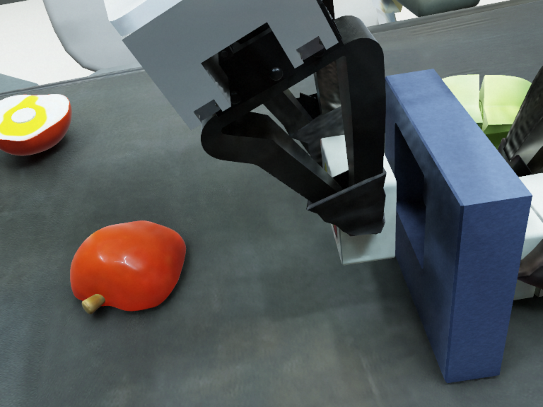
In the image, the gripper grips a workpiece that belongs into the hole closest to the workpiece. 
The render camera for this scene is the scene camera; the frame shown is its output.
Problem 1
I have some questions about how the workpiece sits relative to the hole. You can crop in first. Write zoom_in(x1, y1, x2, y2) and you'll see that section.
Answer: zoom_in(293, 40, 543, 290)
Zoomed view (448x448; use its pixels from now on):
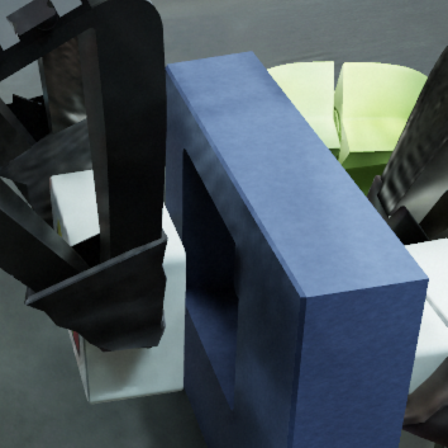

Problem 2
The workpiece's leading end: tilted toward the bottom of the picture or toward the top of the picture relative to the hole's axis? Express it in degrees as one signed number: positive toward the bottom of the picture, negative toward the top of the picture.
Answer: 1

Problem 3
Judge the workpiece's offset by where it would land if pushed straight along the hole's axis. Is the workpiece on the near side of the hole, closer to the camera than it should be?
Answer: Yes

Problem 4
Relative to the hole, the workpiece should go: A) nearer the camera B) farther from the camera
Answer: B

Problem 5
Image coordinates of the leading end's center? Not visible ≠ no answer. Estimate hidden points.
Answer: (163, 274)

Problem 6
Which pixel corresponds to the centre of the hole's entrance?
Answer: (207, 277)

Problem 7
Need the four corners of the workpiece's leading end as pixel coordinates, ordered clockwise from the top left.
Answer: (144, 158), (187, 249), (184, 394), (145, 294)

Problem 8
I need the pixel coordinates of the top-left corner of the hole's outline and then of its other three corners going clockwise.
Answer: (182, 144), (241, 250), (233, 415), (182, 297)

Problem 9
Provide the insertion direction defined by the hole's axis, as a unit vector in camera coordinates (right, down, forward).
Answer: [0.99, -0.15, 0.00]

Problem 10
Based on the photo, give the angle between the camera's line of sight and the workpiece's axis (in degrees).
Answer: 79

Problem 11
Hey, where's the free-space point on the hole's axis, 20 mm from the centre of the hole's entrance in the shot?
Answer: (118, 291)

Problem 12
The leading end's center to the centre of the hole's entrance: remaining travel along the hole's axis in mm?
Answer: 9.9 mm

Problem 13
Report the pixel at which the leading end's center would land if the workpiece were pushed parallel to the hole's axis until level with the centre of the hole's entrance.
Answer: (208, 267)
